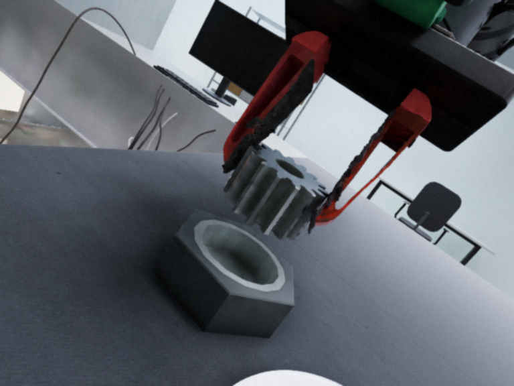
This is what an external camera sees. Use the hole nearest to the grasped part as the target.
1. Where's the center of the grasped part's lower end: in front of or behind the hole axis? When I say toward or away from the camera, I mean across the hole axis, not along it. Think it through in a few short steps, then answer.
Bottom at (261, 210), hole at (241, 252)
Gap along the axis ≈ 22.5 mm
Pushed straight in, it lands at (237, 246)
Its miss has a component of 2.9 px away from the viewer
Scale that way ≈ 0.89 px/mm
Offset = 2.9 / 0.89 = 3.3 mm
Answer: Behind
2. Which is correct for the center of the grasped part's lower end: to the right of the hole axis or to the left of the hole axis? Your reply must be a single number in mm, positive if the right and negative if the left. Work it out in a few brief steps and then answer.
Bottom at (261, 210), hole at (241, 252)
Gap along the axis ≈ 22.5 mm
Pushed straight in, it lands at (237, 246)
Its miss has a component of 5.9 px to the left
Scale that way ≈ 2.02 px/mm
Offset = 5.9 / 2.02 = 2.9 mm
Answer: -2.9
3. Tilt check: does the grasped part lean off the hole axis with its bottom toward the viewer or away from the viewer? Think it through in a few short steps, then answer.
If it were straight, the grasped part would be seen about 72° from end-on
It's seen about 68° from end-on
Its back end leans 72 - 68 = 4° toward the viewer, so its bottom points away from the viewer
Answer: Away
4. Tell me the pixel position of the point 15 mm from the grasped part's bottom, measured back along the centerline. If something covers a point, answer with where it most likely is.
(278, 186)
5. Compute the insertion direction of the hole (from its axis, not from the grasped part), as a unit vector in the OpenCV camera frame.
[-0.52, 0.81, 0.28]
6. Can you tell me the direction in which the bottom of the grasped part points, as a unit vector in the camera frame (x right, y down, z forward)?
[-0.51, 0.79, 0.34]
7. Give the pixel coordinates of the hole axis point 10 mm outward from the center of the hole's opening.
(251, 236)
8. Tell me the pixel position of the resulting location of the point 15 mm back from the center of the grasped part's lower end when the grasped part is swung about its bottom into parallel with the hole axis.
(278, 185)
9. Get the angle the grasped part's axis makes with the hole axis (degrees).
4 degrees
